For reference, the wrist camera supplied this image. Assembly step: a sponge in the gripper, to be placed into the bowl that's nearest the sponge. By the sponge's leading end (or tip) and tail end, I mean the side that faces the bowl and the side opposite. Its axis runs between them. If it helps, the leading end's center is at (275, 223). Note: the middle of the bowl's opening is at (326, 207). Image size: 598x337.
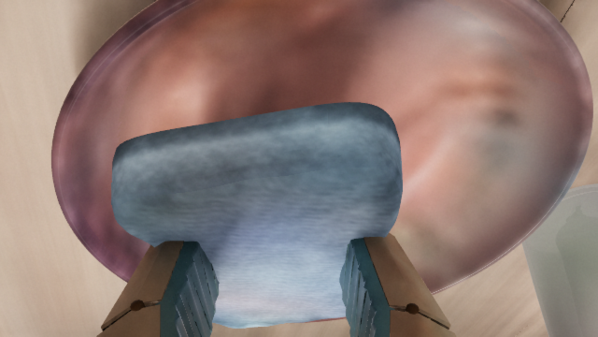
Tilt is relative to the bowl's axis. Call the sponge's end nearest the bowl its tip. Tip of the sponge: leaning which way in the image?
Right
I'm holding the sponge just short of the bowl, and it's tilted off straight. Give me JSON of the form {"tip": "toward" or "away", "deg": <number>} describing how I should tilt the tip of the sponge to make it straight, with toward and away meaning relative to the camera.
{"tip": "away", "deg": 11}
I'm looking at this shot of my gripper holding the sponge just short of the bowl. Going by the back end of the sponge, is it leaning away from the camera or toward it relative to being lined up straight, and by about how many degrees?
Away from the camera, 11°
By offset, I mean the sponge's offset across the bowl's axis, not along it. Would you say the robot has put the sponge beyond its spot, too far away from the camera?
No
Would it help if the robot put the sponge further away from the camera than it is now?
Yes
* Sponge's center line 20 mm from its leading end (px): (277, 278)
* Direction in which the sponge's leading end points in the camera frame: [-0.06, -0.85, 0.53]
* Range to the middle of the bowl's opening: 20.1 cm
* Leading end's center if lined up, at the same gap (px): (332, 246)
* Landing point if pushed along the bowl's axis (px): (272, 183)
